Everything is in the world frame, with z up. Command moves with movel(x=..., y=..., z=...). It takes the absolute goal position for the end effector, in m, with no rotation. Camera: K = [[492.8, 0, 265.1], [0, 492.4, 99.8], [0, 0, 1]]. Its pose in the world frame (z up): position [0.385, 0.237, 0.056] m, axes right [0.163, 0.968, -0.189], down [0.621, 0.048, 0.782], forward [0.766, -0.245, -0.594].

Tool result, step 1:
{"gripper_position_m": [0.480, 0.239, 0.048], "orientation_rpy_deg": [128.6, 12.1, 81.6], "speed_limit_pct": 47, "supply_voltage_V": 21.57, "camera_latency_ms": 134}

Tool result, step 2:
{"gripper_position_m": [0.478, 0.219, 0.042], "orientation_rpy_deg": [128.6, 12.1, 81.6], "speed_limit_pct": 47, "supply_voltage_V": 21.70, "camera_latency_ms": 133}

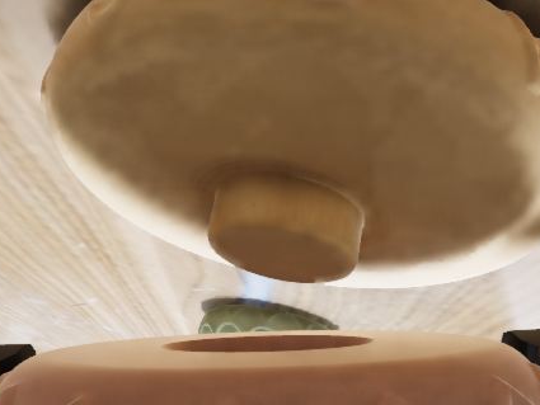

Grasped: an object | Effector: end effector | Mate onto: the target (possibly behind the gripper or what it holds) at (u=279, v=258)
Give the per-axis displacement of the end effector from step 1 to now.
[-0.002, -0.020, -0.006]
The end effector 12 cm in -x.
movel(x=0.358, y=0.219, z=0.042)
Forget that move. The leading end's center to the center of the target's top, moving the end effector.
movel(x=0.478, y=0.219, z=0.029)
